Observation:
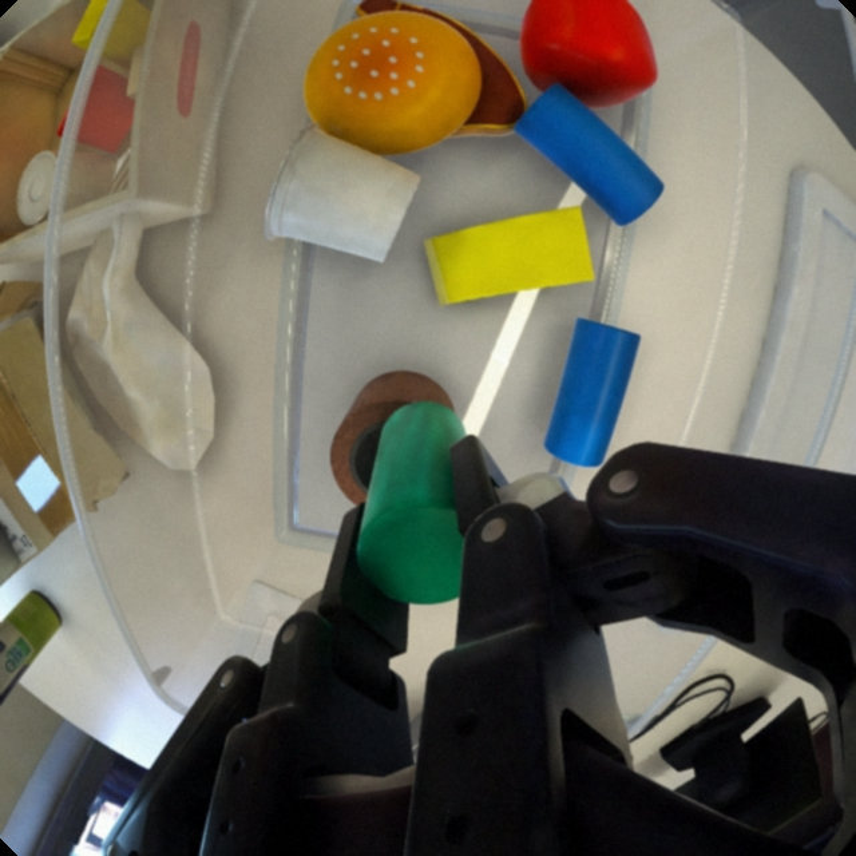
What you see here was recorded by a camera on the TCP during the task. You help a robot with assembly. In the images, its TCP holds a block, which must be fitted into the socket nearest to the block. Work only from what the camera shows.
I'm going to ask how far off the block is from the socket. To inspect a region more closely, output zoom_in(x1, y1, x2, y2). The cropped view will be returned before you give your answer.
zoom_in(250, 290, 570, 610)
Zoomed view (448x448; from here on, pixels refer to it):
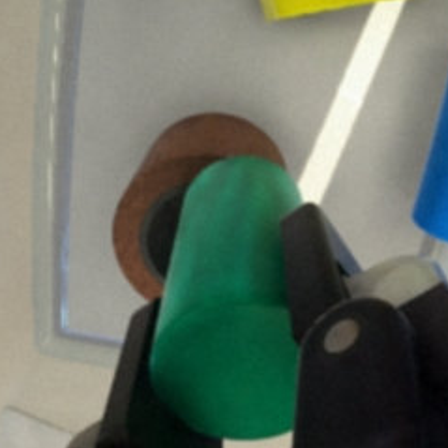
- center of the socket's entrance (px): (204, 243)
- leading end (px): (243, 211)
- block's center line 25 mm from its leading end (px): (243, 261)
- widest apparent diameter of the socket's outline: 117 px
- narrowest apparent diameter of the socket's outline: 105 px
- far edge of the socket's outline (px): (199, 294)
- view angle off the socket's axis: 26 degrees
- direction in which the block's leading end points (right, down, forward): [-0.01, -0.37, 0.93]
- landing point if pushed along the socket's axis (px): (243, 200)
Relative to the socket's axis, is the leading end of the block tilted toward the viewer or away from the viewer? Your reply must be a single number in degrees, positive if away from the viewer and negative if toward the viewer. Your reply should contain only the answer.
-1
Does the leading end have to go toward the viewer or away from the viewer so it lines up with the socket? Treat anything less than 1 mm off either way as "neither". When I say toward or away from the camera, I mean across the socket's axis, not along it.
away
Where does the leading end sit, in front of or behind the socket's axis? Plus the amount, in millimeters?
in front, 13.0 mm
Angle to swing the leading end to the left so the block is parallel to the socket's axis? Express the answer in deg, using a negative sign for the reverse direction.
-1
